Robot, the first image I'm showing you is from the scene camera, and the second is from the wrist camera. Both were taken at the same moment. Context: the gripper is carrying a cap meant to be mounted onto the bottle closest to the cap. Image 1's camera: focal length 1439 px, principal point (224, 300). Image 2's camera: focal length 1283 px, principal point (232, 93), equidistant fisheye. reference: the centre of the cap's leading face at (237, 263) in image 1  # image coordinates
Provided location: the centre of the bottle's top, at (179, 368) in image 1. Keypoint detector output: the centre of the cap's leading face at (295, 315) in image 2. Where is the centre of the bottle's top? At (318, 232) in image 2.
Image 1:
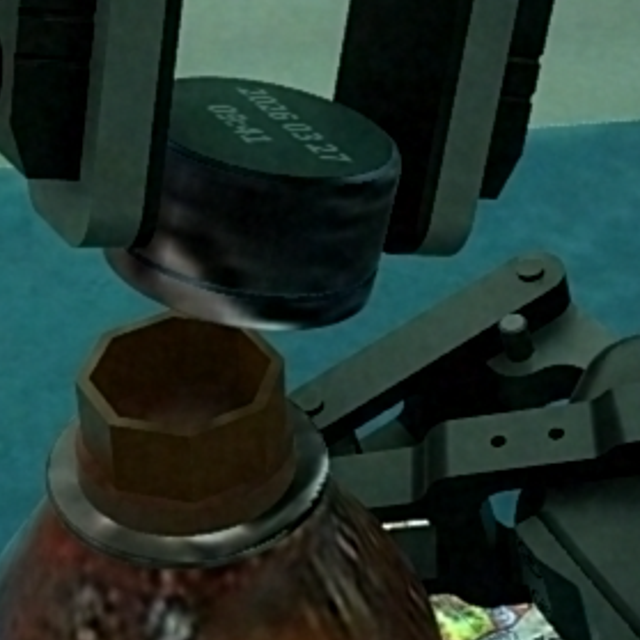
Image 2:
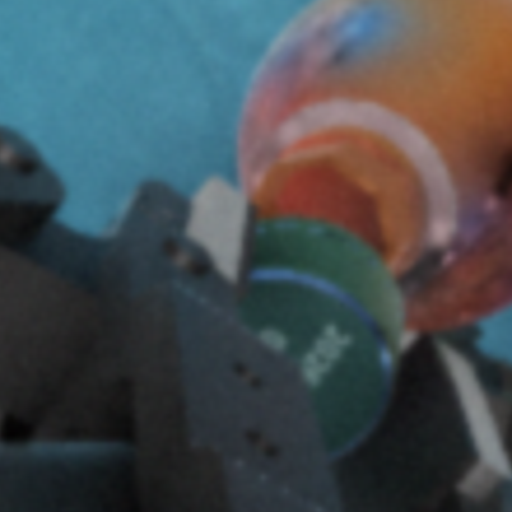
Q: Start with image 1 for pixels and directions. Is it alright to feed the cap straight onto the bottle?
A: Not yet. Swing the cap's rear end 12° left and 7° closer to the camera, pivoting on its leading end. Shift the cap 6.8 mm left and 2.0 mm farther from the camera. Then guide it straight on.
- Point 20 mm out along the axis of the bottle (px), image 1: (169, 213)
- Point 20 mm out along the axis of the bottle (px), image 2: (266, 276)
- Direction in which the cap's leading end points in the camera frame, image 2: [0.17, -0.30, 0.94]
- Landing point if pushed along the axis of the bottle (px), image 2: (331, 280)
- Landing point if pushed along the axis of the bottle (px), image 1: (240, 376)

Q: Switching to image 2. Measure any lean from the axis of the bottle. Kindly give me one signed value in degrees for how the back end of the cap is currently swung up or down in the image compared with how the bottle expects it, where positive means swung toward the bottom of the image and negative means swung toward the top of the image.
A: +6°
